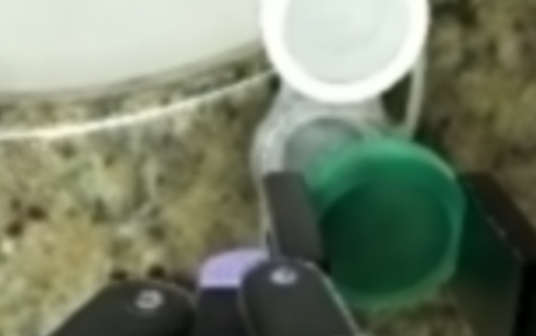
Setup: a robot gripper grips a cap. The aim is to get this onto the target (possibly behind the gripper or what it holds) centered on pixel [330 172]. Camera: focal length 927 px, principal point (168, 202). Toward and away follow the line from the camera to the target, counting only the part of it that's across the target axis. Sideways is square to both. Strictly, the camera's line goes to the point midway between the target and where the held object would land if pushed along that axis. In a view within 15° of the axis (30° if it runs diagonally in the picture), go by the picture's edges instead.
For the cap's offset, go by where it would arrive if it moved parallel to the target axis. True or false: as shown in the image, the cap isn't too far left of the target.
True
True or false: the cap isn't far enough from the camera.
False
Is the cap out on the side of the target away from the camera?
Yes
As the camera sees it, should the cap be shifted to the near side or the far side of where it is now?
the near side
